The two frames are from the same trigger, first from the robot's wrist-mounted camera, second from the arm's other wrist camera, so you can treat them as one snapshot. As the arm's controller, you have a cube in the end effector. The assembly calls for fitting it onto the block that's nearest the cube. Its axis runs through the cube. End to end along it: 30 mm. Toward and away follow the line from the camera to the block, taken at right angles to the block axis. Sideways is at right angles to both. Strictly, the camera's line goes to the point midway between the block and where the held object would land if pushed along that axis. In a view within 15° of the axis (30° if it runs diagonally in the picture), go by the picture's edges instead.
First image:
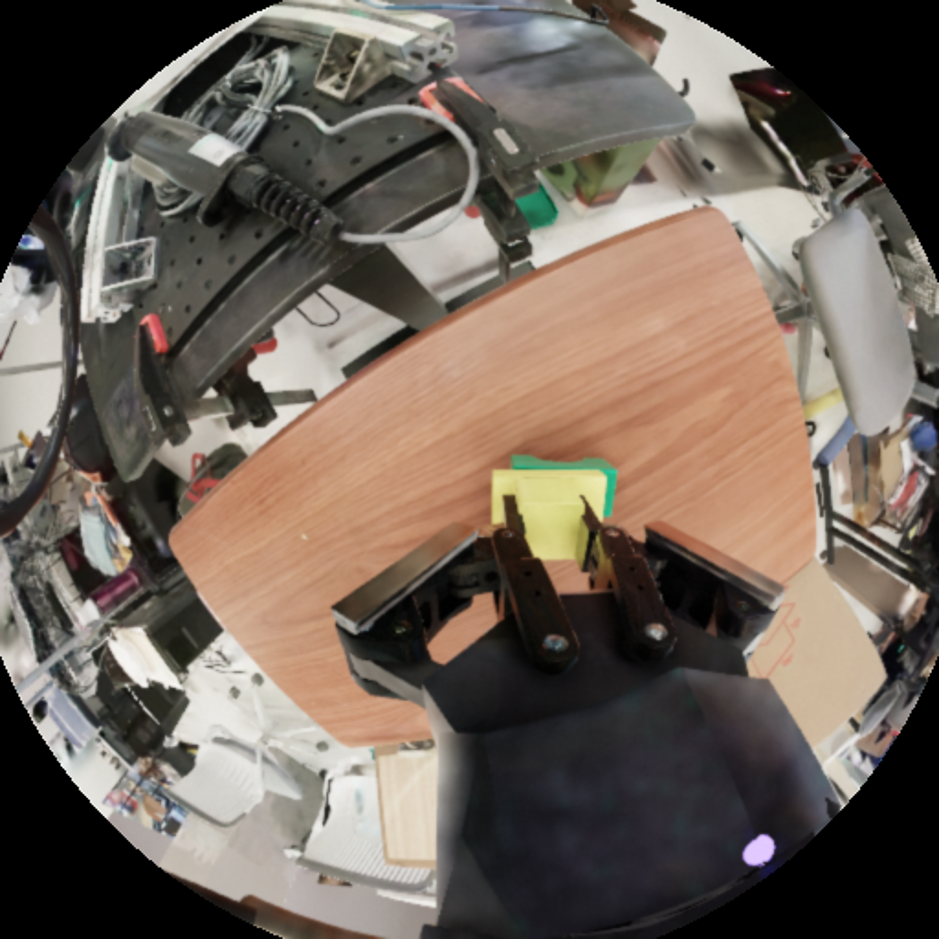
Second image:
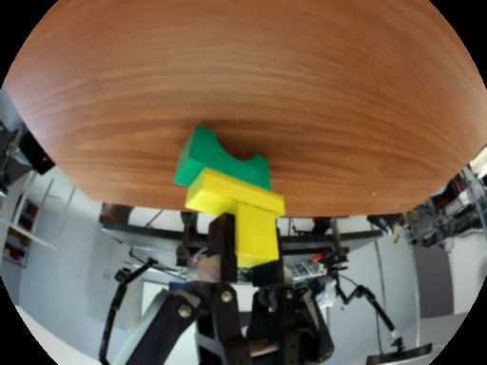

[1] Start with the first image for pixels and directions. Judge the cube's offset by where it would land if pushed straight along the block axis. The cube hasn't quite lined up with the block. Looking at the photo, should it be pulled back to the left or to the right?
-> It should be pulled back to the right.
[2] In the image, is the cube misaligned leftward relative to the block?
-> Yes
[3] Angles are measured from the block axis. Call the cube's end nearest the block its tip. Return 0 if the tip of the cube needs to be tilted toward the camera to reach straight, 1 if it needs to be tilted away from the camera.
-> 1
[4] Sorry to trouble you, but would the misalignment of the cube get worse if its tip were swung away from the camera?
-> No
